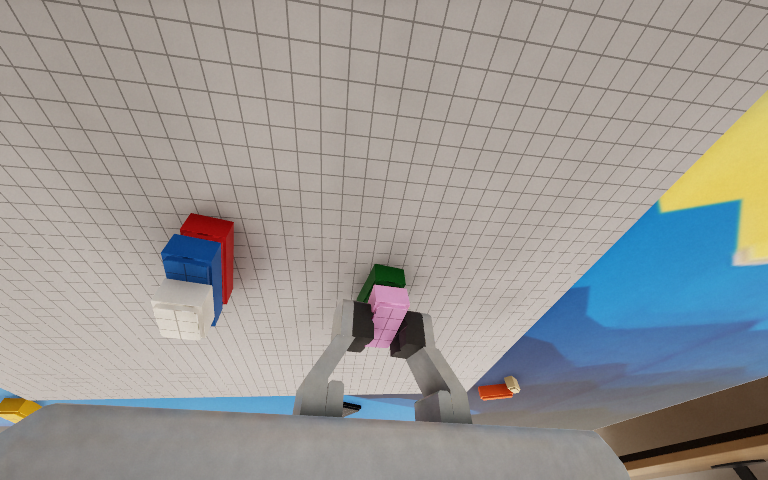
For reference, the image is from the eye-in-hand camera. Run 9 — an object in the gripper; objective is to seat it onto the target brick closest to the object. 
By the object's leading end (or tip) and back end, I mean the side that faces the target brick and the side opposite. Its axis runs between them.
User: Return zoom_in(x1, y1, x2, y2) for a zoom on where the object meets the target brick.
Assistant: zoom_in(340, 250, 440, 350)
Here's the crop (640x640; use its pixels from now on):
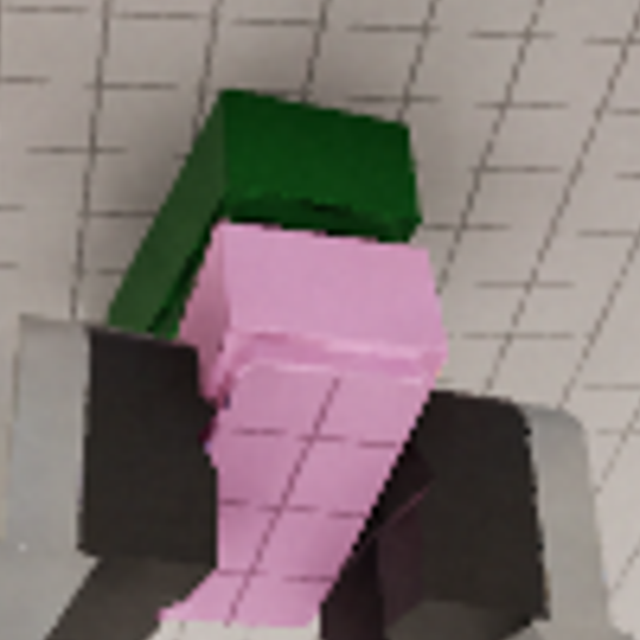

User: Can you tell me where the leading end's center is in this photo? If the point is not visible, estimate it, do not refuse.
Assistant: x=265, y=378

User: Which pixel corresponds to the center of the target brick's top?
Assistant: x=256, y=342

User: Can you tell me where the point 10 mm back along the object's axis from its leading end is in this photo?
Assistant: x=277, y=489

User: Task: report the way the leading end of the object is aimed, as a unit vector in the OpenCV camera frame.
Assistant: [-0.10, -0.60, 0.80]

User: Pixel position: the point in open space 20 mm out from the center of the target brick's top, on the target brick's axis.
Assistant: x=271, y=581

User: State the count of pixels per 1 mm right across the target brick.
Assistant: 12.6

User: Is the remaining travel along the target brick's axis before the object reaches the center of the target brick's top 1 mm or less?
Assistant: No

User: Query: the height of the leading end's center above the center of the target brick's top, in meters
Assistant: 0.005

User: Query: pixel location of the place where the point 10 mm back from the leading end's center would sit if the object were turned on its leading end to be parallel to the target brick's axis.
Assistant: x=272, y=499

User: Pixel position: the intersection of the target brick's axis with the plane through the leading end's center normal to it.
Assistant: x=260, y=399

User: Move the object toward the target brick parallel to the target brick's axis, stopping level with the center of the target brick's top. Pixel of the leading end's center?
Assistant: x=261, y=321

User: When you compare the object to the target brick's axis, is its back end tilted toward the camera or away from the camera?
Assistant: Toward

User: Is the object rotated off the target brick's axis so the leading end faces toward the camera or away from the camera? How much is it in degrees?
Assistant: 7 degrees away

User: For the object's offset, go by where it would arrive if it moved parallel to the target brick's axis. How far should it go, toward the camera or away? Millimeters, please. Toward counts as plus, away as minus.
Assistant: -3 mm

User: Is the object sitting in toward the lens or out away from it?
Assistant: in

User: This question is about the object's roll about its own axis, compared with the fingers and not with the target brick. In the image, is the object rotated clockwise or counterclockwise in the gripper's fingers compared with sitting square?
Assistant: counterclockwise

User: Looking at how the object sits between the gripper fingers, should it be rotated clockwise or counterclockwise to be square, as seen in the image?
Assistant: Clockwise

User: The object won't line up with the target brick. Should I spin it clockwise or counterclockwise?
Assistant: Spin it 4° clockwise.
